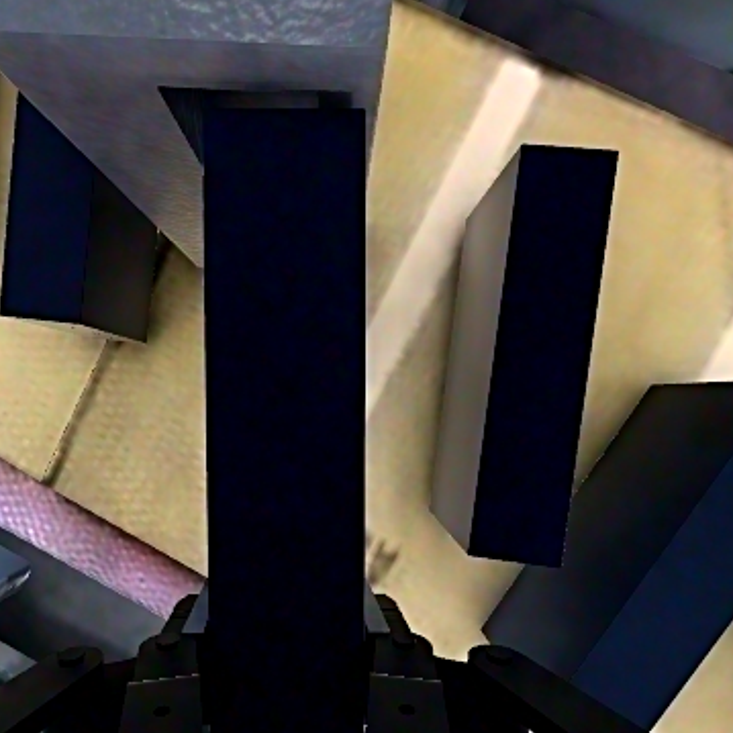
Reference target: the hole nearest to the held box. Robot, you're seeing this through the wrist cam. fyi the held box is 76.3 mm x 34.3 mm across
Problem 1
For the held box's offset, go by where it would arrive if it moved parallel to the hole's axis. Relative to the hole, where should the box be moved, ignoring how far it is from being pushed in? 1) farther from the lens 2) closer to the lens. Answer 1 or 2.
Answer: 1
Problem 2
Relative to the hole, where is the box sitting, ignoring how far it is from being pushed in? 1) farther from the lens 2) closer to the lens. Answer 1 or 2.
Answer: 2
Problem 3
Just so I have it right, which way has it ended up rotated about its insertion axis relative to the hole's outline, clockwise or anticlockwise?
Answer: Clockwise
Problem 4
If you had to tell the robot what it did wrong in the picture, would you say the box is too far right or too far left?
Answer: I'd say it's too far right.
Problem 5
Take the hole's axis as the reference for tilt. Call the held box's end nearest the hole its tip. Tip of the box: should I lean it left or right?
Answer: Right.
